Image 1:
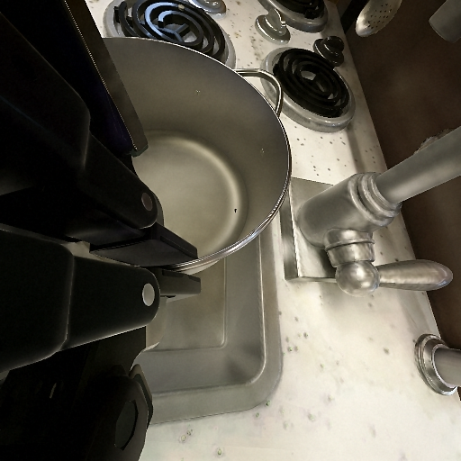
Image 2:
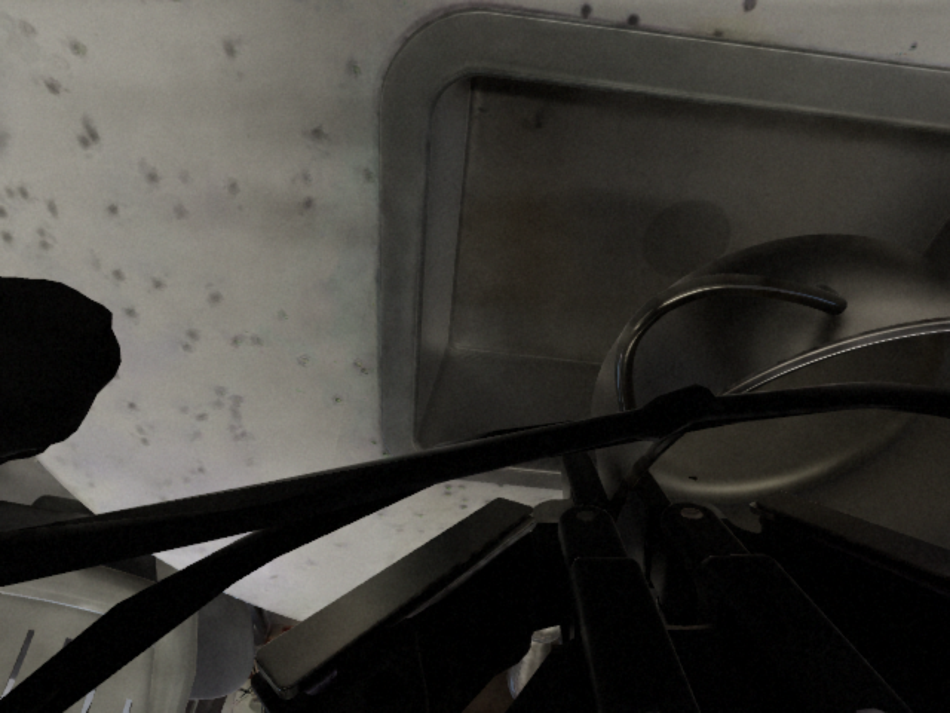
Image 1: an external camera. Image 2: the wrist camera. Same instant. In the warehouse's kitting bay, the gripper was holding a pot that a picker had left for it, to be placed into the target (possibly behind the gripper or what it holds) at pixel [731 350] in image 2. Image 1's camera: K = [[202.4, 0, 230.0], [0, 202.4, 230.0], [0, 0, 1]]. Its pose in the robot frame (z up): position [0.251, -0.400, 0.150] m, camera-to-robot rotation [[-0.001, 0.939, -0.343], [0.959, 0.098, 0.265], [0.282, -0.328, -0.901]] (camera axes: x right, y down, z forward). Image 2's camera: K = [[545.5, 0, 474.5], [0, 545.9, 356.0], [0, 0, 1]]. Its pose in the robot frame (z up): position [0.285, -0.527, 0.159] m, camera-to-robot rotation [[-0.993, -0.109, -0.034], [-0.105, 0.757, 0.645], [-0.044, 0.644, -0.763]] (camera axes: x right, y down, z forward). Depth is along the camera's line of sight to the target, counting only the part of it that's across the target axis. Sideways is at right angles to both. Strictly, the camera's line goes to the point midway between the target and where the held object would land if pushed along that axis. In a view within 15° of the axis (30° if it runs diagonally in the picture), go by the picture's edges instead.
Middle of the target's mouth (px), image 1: (160, 212)
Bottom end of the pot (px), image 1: (167, 197)
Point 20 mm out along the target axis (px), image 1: (159, 199)
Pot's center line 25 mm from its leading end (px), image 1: (164, 177)
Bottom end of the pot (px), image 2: (756, 380)
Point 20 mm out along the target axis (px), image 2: (750, 388)
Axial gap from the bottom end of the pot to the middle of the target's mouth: 10.0 mm
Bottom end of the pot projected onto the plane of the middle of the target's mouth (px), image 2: (746, 362)
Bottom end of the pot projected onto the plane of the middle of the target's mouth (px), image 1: (167, 204)
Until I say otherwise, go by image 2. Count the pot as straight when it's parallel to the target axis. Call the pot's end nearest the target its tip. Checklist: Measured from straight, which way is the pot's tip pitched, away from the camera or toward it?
The tip is pitched 2° away from the camera.
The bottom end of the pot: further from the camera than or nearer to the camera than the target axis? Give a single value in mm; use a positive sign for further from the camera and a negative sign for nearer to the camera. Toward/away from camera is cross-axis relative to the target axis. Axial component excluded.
8.3
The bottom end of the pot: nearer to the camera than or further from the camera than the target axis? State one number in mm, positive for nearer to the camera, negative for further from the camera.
-8.3
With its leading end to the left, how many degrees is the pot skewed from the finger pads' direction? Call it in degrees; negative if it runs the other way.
1
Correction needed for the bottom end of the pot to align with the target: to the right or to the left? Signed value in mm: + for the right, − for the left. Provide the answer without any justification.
-2.8
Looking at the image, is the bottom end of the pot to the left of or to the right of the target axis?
Right
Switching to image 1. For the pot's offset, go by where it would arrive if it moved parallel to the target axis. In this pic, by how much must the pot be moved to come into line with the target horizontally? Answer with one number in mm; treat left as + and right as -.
+5.4 mm
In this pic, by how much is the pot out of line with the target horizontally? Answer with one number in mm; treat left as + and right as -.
-5.4 mm
